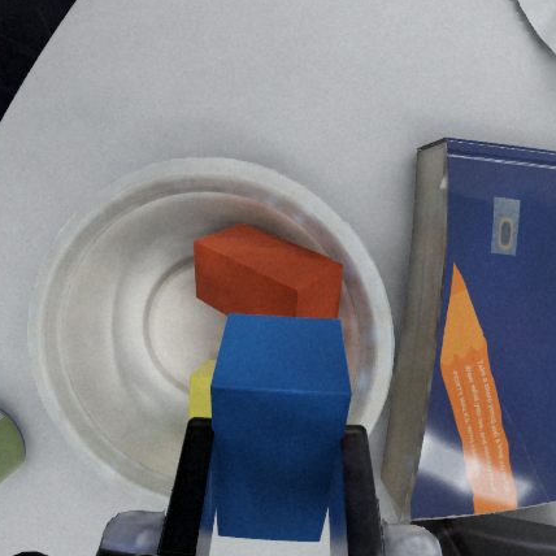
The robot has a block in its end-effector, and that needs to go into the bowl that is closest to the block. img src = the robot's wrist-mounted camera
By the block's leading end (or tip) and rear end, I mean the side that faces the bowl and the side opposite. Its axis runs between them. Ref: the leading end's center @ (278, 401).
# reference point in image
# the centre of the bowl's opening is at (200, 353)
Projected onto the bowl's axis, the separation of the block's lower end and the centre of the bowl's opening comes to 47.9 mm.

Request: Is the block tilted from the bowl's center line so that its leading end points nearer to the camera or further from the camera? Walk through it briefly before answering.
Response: Leading end at (278, 401)
20 mm back along its center line: (275, 451)
If it were straight, that would be at (278, 428)
The difference has a component of 25.7 px further from the camera
At about 3.52 px/mm, that's 25.7 / 3.52 = 7.3 mm
Its rear end leans asin(7.3 / 20) = 21° that way, so its leading end points nearer to the camera
Answer: nearer
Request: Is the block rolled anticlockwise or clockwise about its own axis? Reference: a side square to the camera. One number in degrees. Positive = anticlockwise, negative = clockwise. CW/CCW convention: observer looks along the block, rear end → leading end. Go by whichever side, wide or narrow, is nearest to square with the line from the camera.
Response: -1
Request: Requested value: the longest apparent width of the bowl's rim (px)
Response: 338 px
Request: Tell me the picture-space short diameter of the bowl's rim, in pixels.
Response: 321 px
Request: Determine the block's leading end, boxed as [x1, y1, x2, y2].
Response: [227, 312, 340, 468]
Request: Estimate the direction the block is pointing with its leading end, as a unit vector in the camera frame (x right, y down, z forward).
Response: [0.07, -0.34, 0.94]
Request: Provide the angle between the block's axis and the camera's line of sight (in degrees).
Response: 42 degrees
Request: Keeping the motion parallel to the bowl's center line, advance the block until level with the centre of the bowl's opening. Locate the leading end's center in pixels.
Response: (278, 360)
